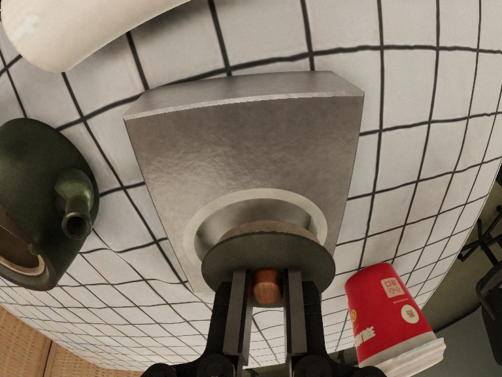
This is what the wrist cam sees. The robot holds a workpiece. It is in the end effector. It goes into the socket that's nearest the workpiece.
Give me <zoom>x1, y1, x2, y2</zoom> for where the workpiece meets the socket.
<zoom>140, 117, 400, 377</zoom>
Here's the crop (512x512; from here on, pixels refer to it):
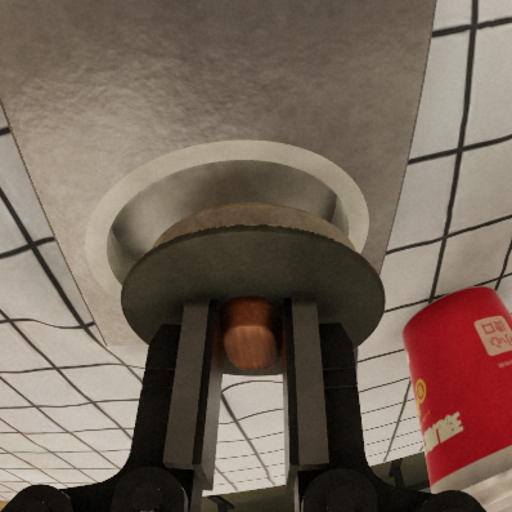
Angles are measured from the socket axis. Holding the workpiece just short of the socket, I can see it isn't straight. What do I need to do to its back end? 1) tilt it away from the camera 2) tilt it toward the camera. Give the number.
1
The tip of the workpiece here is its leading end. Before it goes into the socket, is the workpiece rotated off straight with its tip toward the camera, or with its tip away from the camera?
It's rotated with its tip away from the camera.
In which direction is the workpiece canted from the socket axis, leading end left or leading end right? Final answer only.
right
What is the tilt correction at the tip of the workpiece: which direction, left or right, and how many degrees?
Left, 9°
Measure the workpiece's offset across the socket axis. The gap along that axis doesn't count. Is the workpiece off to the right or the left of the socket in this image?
The right
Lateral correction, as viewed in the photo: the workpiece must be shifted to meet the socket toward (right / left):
Left
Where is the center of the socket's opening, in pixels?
(229, 253)
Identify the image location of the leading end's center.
(253, 276)
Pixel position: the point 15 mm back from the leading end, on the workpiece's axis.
(252, 328)
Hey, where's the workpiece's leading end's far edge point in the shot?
(260, 330)
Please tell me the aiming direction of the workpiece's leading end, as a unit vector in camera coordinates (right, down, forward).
[0.06, -0.61, 0.79]
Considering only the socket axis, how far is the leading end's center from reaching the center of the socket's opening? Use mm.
7.6 mm
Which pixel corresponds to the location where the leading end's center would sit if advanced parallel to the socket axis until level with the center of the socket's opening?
(249, 252)
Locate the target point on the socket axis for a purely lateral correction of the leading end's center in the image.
(233, 277)
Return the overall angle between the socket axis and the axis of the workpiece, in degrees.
9
